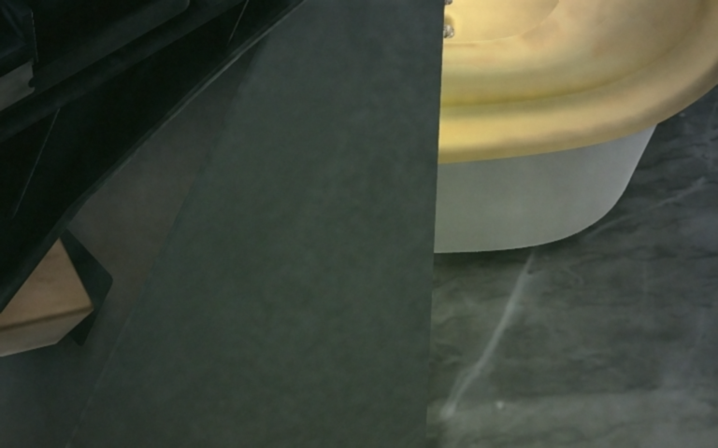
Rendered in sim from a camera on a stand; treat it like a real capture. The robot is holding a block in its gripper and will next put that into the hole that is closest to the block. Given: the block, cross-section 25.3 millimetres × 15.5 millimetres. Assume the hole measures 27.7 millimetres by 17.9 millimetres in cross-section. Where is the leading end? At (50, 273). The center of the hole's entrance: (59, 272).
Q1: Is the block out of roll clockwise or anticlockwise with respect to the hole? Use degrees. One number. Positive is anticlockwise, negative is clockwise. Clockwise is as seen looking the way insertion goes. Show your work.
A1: Across its leading end, its midline runs from (24, 221) to (77, 327)
Matched to the hole, that would run from (14, 237) to (88, 311)
So it's rolled about 23° clockwise
Answer: -23
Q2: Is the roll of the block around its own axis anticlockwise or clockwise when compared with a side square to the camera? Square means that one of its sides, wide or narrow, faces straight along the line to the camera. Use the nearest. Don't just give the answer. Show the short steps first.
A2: Across its leading end, its midline runs from (24, 221) to (77, 327)
Square to the camera, that would run from (38, 213) to (63, 334)
So it's rolled about 22° anticlockwise
Answer: anticlockwise
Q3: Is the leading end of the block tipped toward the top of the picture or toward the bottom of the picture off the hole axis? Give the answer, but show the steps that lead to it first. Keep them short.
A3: Leading end at (50, 273)
10 mm back along its center line: (13, 281)
If it were straight, that would be at (12, 277)
The difference has a component of 4.3 px toward the bottom of the picture
At about 4.98 px/mm, that's 4.3 / 4.98 = 0.9 mm
Its back end leans asin(0.9 / 10) = 5° that way, so its leading end points toward the top of the picture
Answer: up
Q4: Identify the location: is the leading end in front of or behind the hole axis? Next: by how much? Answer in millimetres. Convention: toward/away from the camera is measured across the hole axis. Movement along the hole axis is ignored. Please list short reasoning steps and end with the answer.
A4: Leading end at (50, 273), hole at (59, 272)
Gap along the axis ≈ 2.2 mm
Pushed straight in, it lands at (58, 273)
Its miss has a component of 0.8 px away from the viewer
Scale that way ≈ 3.23 px/mm
Offset = 0.8 / 3.23 = 0.2 mm
Answer: behind, 0.2 mm
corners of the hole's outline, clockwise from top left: (38, 197), (114, 279), (81, 348), (7, 266)
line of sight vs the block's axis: 49 deg
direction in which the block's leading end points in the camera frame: [0.64, -0.14, 0.76]
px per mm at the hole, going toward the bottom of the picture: 4.9
